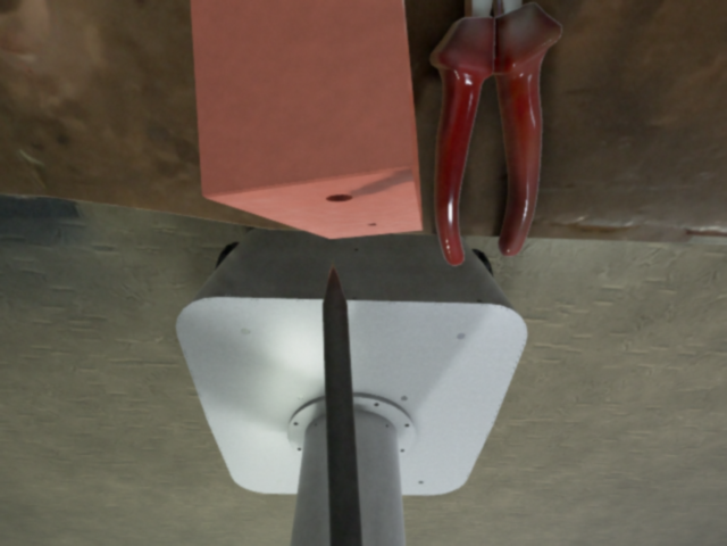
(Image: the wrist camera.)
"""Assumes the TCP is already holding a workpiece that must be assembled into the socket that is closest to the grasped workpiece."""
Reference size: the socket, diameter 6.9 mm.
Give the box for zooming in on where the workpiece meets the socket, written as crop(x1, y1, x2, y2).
crop(200, 180, 410, 390)
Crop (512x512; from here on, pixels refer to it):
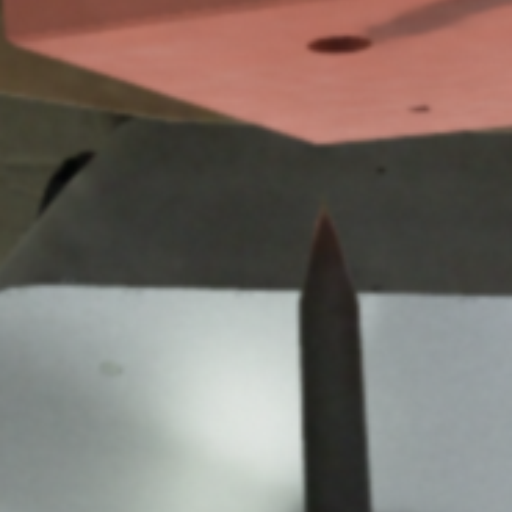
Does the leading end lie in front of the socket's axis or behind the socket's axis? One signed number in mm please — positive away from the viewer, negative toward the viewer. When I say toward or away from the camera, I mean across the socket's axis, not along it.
-0.7
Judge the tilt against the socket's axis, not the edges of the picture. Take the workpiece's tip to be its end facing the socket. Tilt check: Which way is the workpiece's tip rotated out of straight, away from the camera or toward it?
The tip is rotated 22° away from the camera.
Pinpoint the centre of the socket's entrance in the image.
[339, 45]
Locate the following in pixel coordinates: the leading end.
[323, 193]
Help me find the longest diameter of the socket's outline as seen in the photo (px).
65 px
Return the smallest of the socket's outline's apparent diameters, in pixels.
17 px
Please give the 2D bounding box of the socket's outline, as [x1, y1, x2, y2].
[307, 36, 372, 53]
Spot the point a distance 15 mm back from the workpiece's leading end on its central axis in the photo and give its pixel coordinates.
[330, 334]
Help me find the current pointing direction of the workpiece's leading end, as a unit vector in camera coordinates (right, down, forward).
[-0.09, -0.92, 0.38]
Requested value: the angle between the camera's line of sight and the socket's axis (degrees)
75°
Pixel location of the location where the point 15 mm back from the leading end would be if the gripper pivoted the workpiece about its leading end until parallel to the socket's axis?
[332, 337]
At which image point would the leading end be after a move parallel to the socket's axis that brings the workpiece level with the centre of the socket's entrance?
[313, 44]
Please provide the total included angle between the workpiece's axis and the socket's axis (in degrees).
22°
